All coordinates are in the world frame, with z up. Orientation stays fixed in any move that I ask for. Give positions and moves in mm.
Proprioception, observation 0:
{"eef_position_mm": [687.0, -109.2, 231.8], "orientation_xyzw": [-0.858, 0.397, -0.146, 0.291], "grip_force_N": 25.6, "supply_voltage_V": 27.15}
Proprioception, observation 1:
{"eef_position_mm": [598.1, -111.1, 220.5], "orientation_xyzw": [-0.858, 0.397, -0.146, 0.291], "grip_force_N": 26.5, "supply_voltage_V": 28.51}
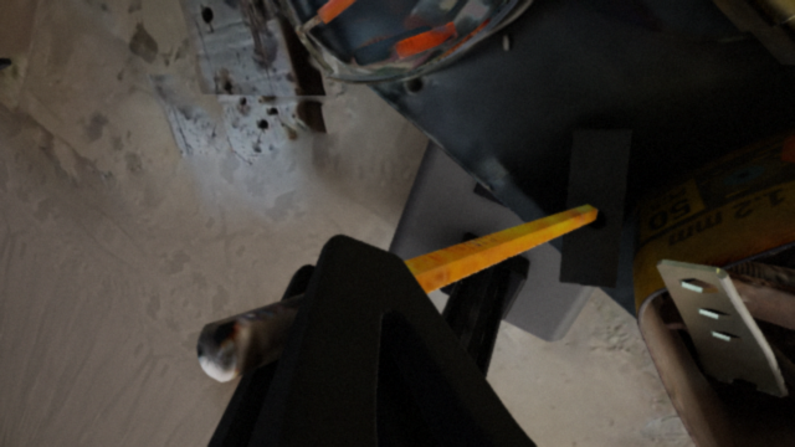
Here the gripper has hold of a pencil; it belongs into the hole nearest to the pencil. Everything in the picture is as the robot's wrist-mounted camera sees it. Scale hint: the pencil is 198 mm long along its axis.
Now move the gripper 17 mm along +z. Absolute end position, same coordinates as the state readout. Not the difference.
[598.1, -111.1, 237.5]
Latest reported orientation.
[-0.858, 0.397, -0.146, 0.291]
